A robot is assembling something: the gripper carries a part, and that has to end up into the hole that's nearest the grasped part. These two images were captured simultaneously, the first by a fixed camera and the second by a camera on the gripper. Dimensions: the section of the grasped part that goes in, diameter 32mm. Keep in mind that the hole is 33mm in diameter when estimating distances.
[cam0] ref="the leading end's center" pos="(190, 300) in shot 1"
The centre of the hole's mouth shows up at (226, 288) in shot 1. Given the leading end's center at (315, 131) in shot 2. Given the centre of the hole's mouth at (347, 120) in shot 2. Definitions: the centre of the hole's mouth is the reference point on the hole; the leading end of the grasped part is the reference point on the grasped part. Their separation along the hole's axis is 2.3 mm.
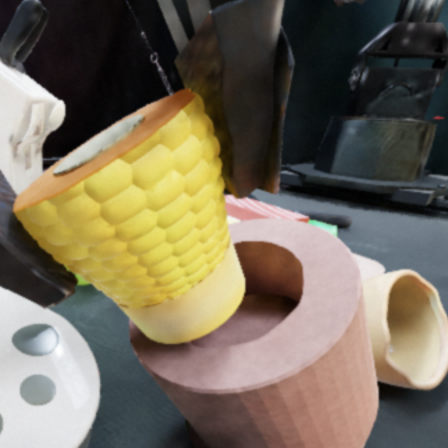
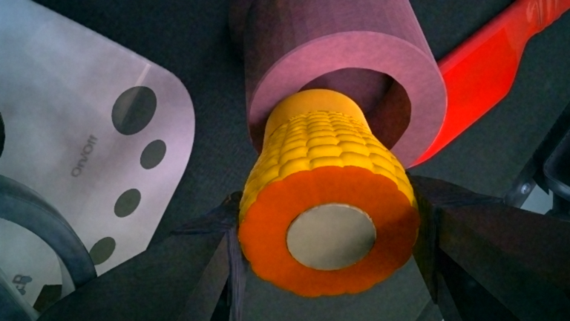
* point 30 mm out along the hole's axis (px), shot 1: (175, 178)
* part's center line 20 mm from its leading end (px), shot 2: (322, 180)
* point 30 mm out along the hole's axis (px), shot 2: (367, 203)
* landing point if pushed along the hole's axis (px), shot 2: (314, 125)
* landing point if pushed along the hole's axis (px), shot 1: (193, 307)
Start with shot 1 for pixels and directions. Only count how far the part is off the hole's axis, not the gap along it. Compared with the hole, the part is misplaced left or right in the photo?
Left
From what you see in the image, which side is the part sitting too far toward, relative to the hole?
The left
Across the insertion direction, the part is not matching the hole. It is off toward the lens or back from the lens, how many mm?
Toward the lens, 0.8 mm.
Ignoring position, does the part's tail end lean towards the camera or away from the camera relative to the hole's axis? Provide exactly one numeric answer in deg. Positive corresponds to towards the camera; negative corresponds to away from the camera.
-5
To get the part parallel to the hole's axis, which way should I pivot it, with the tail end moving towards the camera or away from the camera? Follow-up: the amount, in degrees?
5° towards
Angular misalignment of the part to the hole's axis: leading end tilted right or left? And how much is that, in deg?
1° right
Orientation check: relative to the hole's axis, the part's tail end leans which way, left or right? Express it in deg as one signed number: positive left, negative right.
1
